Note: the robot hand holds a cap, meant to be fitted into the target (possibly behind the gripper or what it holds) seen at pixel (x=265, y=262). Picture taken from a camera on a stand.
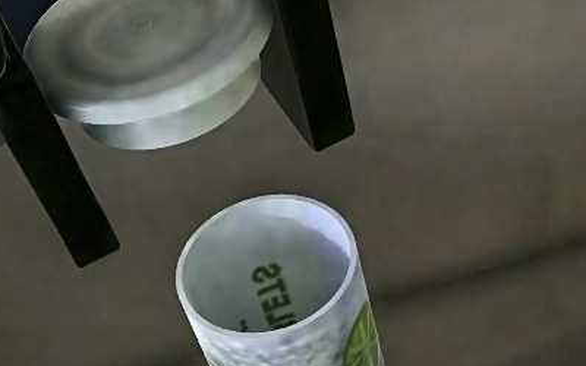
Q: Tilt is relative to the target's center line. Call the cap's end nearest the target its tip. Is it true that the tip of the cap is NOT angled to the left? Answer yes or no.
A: yes

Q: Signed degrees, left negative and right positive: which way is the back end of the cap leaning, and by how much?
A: -2°

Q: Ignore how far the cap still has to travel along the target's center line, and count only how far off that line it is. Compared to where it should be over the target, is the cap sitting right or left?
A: left

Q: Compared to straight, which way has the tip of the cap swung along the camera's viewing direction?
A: Toward the camera

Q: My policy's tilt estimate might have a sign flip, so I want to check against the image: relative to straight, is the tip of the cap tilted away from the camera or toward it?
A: The tip is tilted toward the camera.

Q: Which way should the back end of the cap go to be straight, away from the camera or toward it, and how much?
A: Toward the camera, 4 degrees.

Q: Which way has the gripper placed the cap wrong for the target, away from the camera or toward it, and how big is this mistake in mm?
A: Away from the camera, 8 mm.
